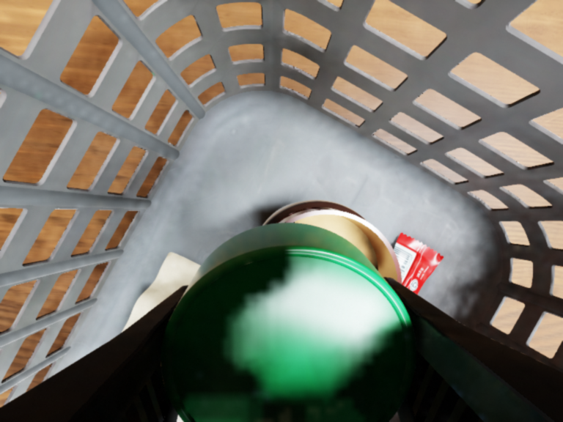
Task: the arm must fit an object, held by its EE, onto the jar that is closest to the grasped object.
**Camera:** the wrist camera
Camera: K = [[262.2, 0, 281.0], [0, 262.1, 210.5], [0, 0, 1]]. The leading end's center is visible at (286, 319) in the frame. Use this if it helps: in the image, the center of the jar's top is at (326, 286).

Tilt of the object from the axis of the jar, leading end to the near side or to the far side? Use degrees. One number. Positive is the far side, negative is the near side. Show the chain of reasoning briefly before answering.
Leading end at (286, 319)
20 mm back along its center line: (290, 367)
If it were straight, that would be at (289, 354)
The difference has a component of 13.1 px to the far side
At about 3.78 px/mm, that's 13.1 / 3.78 = 3.5 mm
Its tail end leans asin(3.5 / 20) = 10° that way, so its leading end points to the near side
So: -10

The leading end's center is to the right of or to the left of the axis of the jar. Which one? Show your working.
Leading end at (286, 319), jar at (326, 286)
Gap along the axis ≈ 13.5 mm
Pushed straight on, it lands at (285, 304)
Its miss has a component of 44.4 px left
Scale that way ≈ 2.59 px/mm
Offset = 44.4 / 2.59 = 17.1 mm
So: left

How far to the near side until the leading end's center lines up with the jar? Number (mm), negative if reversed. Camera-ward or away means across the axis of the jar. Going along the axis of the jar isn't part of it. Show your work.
Leading end at (286, 319), jar at (326, 286)
Gap along the axis ≈ 13.5 mm
Pushed straight on, it lands at (285, 304)
Its miss has a component of 4.8 px to the far side
Scale that way ≈ 2.56 px/mm
Offset = 4.8 / 2.56 = 1.9 mm
So: +1.9

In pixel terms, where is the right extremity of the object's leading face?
(384, 291)

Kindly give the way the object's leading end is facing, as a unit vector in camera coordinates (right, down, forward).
[-0.03, -0.21, 0.98]
